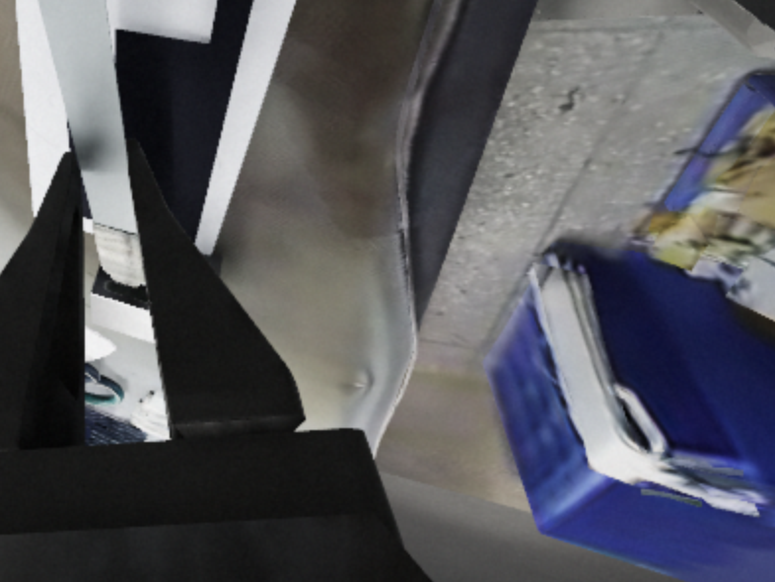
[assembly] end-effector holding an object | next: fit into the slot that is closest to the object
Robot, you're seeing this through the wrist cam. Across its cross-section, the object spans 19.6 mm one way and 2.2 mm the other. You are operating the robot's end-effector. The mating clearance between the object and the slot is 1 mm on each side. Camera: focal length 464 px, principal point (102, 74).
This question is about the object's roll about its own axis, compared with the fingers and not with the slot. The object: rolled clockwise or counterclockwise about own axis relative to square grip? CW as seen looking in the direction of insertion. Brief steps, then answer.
Across its leading end, its midline runs from (113, 278) to (139, 286)
Square in the fingers, that would run from (112, 283) to (140, 281)
So it's rolled about 23° clockwise
Answer: Clockwise
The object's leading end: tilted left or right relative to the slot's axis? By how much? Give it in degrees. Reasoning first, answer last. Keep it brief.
Leading end at (126, 282)
50 mm back along its center line: (113, 218)
If it were straight, that would be at (129, 217)
The difference has a component of 16.1 px left
At about 2.82 px/mm, that's 16.1 / 2.82 = 5.7 mm
Its back end leans asin(5.7 / 50) = 7° that way, so its leading end points right
Answer: 7° right
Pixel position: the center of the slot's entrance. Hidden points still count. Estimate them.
(130, 292)
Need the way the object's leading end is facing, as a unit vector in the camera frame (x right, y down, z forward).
[0.12, 0.75, 0.65]
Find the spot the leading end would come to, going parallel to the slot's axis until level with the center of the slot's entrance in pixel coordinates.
(125, 291)
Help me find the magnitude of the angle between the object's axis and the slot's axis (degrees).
7
